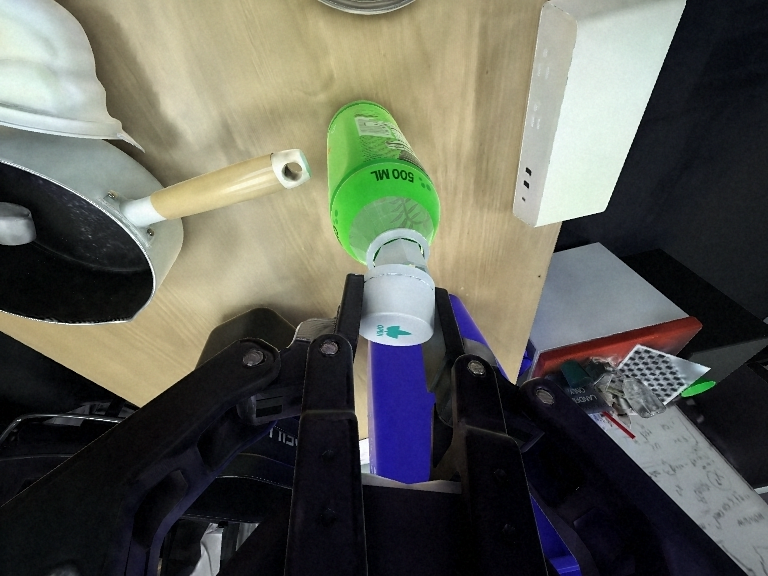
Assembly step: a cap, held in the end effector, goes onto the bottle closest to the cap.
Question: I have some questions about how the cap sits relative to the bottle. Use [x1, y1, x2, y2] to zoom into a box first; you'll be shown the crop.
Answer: [300, 210, 490, 400]
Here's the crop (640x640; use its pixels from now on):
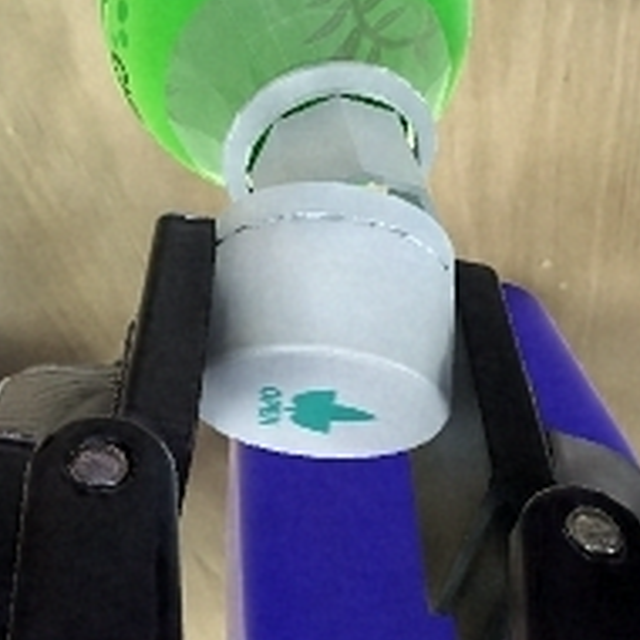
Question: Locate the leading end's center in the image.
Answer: [329, 253]
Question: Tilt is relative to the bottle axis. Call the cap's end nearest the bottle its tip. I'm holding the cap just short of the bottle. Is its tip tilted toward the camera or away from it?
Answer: Toward the camera.
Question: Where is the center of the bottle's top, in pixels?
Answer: [355, 244]
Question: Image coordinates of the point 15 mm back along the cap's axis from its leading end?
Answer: [320, 365]
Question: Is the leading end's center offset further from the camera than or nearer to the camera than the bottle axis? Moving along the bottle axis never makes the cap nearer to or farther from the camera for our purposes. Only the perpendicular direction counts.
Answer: nearer
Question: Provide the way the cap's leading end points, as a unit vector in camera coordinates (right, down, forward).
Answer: [0.10, -0.85, 0.52]
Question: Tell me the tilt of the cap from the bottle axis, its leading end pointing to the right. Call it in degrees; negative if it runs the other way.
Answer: 17.0
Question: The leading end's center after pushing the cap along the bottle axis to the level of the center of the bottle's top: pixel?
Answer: [316, 202]
